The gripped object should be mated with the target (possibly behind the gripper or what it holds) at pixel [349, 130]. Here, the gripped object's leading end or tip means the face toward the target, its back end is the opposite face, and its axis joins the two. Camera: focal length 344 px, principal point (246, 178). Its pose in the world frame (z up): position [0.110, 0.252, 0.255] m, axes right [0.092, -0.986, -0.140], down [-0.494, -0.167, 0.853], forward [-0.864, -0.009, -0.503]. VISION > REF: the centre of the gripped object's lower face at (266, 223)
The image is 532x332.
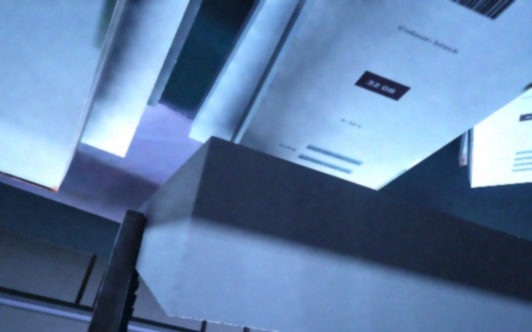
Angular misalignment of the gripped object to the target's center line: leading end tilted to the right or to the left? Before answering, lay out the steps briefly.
Leading end at (266, 223)
20 mm back along its center line: (255, 276)
If it were straight, that would be at (260, 275)
The difference has a component of 6.0 px to the left
At about 2.75 px/mm, that's 6.0 / 2.75 = 2.2 mm
Its back end leans asin(2.2 / 20) = 6° that way, so its leading end points to the right
Answer: Right
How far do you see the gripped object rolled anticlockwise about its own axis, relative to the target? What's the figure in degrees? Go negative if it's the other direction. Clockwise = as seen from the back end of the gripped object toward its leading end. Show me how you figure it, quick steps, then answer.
Across its leading end, its midline runs from (152, 194) to (358, 247)
Matched to the target, that would run from (152, 195) to (366, 248)
So it's rolled about 7° clockwise
Answer: -7
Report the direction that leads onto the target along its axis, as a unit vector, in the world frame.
[0.00, 0.00, -1.00]
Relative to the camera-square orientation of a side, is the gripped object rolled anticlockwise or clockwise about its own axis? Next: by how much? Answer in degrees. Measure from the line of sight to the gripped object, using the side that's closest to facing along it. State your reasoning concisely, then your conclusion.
Across its leading end, its midline runs from (152, 194) to (358, 247)
Square to the camera, that would run from (157, 201) to (381, 247)
So it's rolled about 23° clockwise
Answer: 23° clockwise
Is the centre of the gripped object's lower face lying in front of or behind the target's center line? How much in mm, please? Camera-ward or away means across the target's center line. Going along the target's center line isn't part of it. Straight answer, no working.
8.8 mm in front
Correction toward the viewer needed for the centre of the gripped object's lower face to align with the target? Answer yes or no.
No
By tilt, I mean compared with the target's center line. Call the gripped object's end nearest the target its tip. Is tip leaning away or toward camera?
toward
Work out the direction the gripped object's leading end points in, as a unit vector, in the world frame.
[0.28, -0.05, -0.96]
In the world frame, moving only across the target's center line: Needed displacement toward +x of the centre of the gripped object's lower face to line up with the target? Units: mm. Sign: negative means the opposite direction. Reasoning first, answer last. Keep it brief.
Move to the right ≈ 32.3 mm, along [0.22, -0.97, 0.00]
Move away from the viewer ≈ 8.8 mm, along [-0.97, -0.22, 0.00]
x: 32.3 × 0.22 + 8.8 × -0.97 = -1.4 mm
Answer: -1.4
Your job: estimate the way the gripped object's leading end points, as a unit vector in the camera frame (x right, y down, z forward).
[0.21, -0.95, 0.24]
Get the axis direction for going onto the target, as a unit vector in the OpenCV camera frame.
[0.14, -0.85, 0.50]
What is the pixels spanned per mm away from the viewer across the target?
1.4
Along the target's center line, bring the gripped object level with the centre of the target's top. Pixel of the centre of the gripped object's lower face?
(279, 116)
